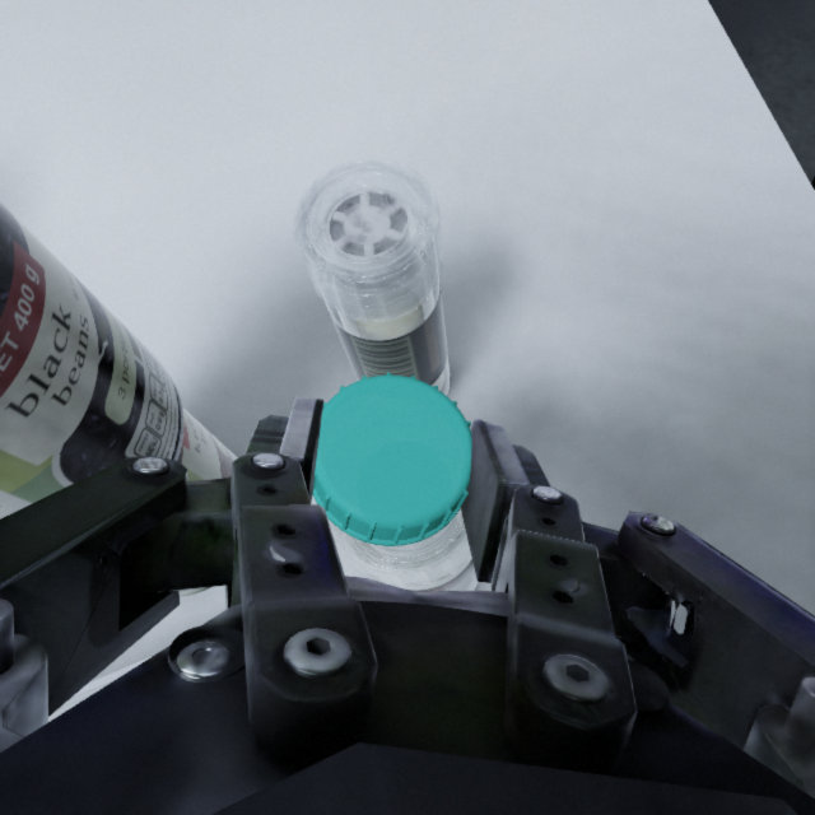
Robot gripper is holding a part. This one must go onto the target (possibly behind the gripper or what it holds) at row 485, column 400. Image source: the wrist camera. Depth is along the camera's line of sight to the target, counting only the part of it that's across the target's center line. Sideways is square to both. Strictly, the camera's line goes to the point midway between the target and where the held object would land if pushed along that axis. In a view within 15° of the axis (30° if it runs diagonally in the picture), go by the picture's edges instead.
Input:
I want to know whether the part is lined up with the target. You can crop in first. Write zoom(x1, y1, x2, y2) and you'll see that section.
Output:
zoom(290, 290, 590, 590)
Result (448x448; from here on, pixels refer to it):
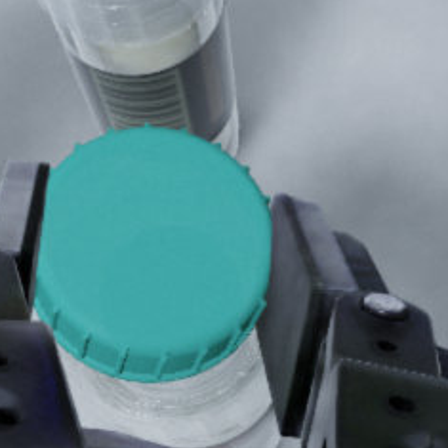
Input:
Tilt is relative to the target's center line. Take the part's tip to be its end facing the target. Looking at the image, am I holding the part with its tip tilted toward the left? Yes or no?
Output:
Yes
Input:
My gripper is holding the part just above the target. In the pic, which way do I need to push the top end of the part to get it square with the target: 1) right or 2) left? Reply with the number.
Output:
2
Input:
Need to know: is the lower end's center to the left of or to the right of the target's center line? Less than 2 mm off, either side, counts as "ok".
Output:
ok
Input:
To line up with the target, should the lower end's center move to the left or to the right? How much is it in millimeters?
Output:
0.4 mm right
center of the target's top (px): [164, 292]
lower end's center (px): [147, 260]
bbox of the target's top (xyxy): [37, 172, 294, 426]
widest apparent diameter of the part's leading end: 247 px
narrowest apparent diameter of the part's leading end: 230 px
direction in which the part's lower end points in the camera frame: [-0.14, 0.44, 0.89]
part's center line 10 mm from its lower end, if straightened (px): [139, 240]
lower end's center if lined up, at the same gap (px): [150, 261]
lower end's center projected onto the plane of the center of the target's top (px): [161, 291]
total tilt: 14°
